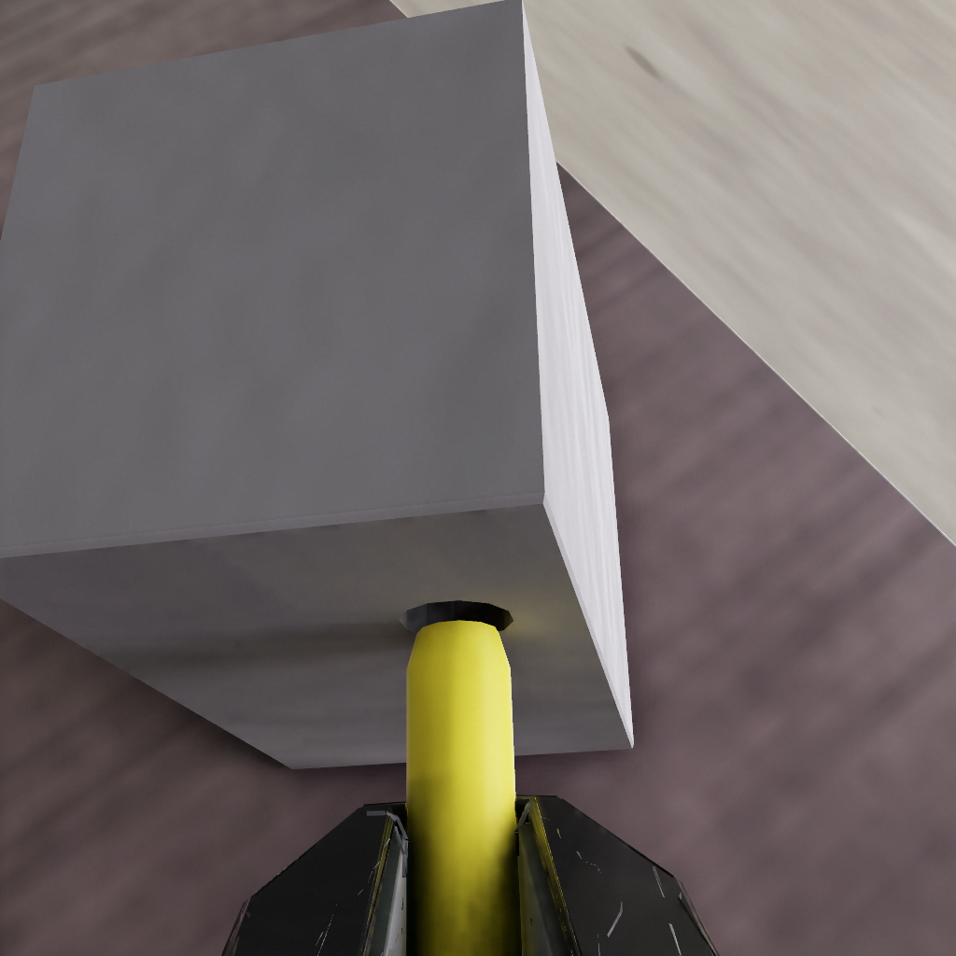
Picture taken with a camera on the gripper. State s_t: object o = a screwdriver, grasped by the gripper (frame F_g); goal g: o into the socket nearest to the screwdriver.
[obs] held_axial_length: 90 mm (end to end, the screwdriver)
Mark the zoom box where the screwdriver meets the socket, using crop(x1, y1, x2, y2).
crop(170, 386, 740, 956)
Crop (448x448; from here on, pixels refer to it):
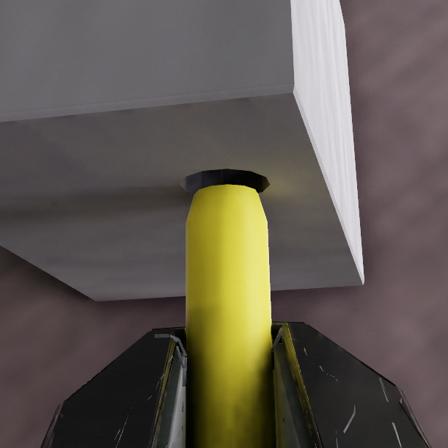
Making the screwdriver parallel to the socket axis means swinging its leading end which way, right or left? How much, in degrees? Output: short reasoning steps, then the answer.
Leading end at [226, 194]
20 mm back along its center line: [230, 398]
If it were straight, that would be at [227, 398]
The difference has a component of 2.6 px right
At about 10.62 px/mm, that's 2.6 / 10.62 = 0.2 mm
Its rear end leans asin(0.2 / 20) = 1° that way, so its leading end points left
Final answer: Right, 1°
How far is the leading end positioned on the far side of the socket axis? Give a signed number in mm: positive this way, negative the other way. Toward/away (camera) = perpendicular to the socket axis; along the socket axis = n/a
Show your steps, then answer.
Leading end at [226, 194], socket at [225, 184]
Gap along the axis ≈ 0.5 mm
Pushed straight in, it lands at [226, 189]
Its miss has a component of 5.3 px away from the camera
Scale that way ≈ 3.17 px/mm
Offset = 5.3 / 3.17 = 1.7 mm
Final answer: 1.7
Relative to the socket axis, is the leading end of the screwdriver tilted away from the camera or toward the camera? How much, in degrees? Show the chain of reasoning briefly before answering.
If it were straight, the screwdriver would be seen about 71° from end-on
It's seen about 72° from end-on
Its rear end leans 72 - 71 = 1° away from the camera, so its leading end points toward the camera
Final answer: Toward, 1°
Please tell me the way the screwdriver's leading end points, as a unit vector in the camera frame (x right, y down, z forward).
[-0.03, -0.90, 0.43]
